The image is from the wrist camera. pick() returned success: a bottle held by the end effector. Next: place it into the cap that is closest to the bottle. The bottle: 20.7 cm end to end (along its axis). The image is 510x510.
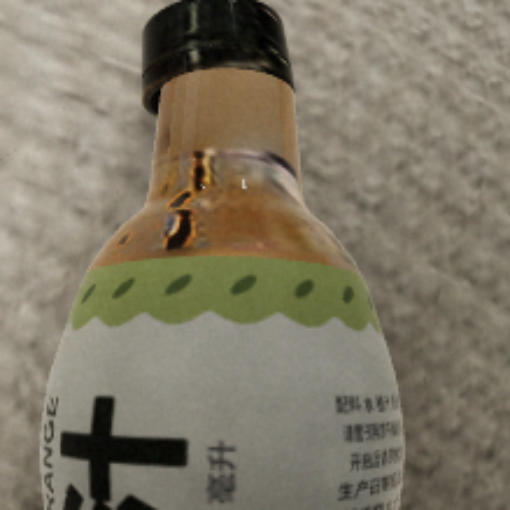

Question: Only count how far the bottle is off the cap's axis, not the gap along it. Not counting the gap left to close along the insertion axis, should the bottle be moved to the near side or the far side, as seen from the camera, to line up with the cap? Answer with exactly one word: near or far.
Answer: far
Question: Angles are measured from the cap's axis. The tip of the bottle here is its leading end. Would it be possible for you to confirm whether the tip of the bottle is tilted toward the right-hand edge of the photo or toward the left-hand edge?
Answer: It is tilted toward the right-hand edge.
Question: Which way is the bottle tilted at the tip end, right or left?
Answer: Right
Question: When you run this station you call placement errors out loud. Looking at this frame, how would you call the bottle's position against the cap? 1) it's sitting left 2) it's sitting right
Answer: 2
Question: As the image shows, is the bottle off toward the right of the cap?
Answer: Yes
